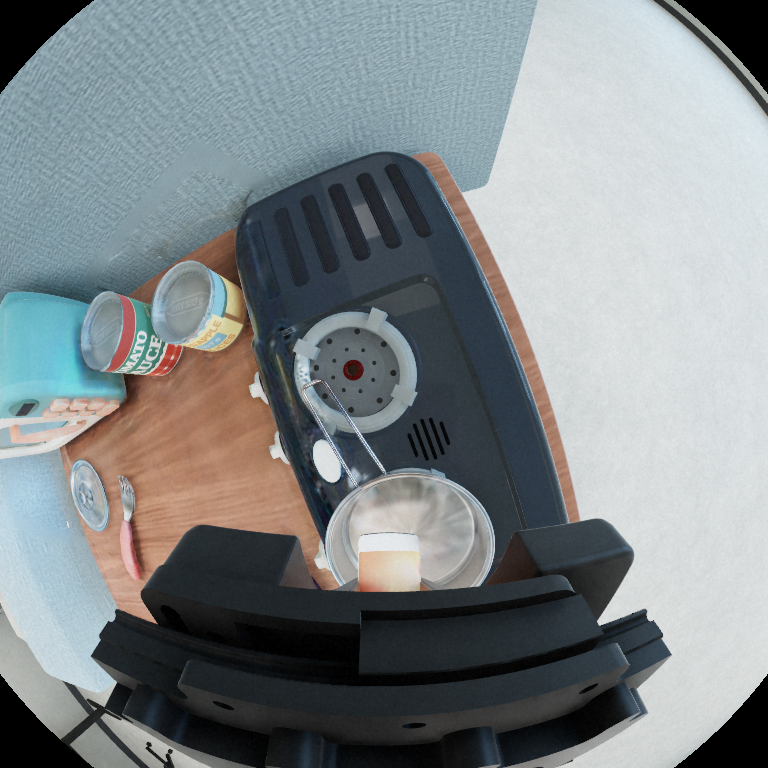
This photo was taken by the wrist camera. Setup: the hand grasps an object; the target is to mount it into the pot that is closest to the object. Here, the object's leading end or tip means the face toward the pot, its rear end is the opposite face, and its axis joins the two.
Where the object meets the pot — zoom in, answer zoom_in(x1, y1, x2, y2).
zoom_in(170, 438, 500, 768)
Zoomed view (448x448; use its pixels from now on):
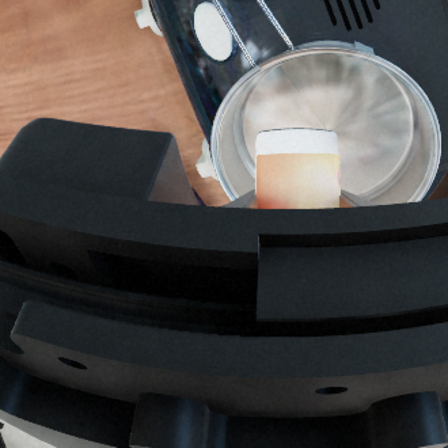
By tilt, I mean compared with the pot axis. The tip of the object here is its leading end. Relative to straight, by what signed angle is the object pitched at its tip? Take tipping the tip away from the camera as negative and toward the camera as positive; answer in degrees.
+10°
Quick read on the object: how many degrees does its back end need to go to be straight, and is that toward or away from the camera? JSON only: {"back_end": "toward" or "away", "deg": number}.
{"back_end": "toward", "deg": 10}
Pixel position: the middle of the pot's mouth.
[326, 157]
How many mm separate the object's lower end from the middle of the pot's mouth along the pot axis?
24.3 mm
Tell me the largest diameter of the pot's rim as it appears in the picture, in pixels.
216 px
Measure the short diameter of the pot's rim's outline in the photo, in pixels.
185 px
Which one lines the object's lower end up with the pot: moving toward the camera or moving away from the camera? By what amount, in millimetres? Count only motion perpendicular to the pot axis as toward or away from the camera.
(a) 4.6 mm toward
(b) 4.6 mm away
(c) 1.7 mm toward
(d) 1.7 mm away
c
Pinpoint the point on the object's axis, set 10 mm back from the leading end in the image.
[296, 205]
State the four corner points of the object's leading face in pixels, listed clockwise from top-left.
[256, 126], [336, 125], [328, 235], [261, 236]
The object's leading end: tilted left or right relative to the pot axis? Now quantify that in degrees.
left, 8 degrees
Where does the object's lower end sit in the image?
[295, 187]
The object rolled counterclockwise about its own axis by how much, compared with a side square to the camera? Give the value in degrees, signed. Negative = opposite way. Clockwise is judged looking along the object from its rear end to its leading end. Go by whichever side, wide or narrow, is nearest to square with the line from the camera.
-2
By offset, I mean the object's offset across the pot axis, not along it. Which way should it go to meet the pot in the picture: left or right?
Right
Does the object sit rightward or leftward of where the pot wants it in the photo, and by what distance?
Leftward, 10.4 mm
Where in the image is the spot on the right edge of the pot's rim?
[433, 163]
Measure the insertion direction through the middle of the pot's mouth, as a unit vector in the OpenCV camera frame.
[0.10, 0.03, 0.99]
